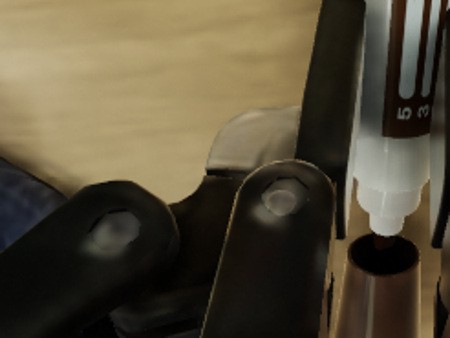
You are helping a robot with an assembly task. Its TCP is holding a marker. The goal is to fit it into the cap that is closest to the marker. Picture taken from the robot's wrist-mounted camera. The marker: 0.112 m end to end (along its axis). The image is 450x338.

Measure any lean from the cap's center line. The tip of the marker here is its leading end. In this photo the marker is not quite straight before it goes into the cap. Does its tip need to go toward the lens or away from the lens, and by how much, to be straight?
Toward the lens, 5.7°
